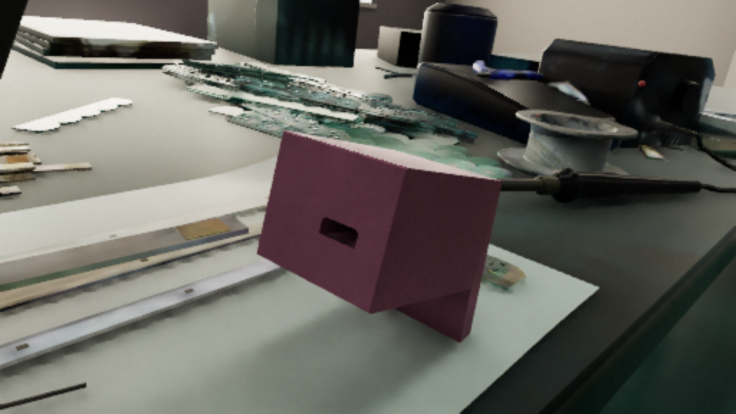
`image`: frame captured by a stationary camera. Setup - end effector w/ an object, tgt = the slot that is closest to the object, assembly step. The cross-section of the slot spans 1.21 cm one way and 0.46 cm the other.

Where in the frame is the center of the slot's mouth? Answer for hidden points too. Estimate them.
(338, 232)

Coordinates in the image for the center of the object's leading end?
(239, 223)

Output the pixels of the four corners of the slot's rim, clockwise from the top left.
(323, 215), (359, 230), (354, 248), (318, 233)

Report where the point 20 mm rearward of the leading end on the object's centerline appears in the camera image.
(145, 244)

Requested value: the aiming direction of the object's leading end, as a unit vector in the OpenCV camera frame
[0.79, -0.19, 0.58]

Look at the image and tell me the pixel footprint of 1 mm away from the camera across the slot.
3.1

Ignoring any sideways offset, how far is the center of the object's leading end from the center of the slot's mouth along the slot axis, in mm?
24 mm

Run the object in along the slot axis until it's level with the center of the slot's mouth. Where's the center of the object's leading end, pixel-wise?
(315, 222)

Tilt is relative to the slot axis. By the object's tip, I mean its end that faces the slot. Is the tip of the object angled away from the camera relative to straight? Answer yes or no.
no

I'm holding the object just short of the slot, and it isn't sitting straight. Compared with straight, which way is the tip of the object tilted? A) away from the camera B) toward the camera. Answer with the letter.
B

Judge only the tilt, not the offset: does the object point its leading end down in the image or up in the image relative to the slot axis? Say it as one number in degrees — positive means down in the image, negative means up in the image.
-11

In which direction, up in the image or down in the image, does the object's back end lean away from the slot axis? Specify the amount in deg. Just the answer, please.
11° down

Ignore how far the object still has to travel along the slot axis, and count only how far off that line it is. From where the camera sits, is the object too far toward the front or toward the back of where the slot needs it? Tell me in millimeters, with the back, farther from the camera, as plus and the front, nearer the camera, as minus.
+8 mm

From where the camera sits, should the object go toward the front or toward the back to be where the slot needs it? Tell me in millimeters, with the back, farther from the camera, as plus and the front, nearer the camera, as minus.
-8 mm

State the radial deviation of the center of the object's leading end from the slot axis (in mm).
8
